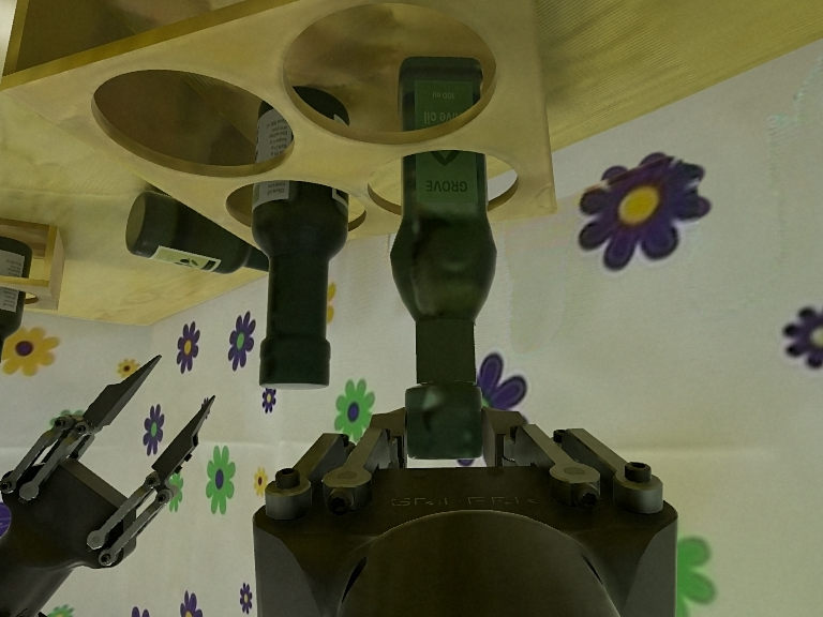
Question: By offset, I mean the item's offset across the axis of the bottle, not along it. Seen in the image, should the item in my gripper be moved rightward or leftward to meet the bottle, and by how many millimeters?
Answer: Rightward, 1.8 mm
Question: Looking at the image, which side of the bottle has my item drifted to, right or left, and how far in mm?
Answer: Left, 1.8 mm
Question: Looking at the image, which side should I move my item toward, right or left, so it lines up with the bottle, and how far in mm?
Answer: Right, 1.8 mm
